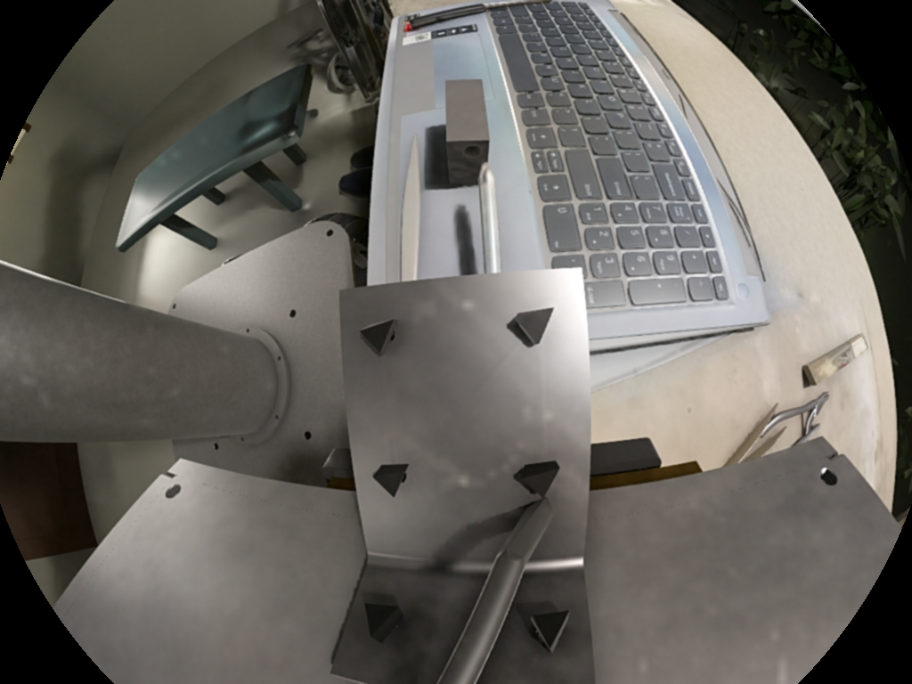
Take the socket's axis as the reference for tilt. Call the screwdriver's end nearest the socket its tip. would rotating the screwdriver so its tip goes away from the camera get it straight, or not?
yes

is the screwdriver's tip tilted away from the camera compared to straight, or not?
no

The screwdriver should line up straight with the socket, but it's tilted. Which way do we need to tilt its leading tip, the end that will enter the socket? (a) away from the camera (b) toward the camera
a

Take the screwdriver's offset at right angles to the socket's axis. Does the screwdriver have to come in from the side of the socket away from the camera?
No

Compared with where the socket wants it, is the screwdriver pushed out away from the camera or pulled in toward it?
Pulled in

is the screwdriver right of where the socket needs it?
yes

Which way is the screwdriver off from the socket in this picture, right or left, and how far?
Right, 5.5 mm

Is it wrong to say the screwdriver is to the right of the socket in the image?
No
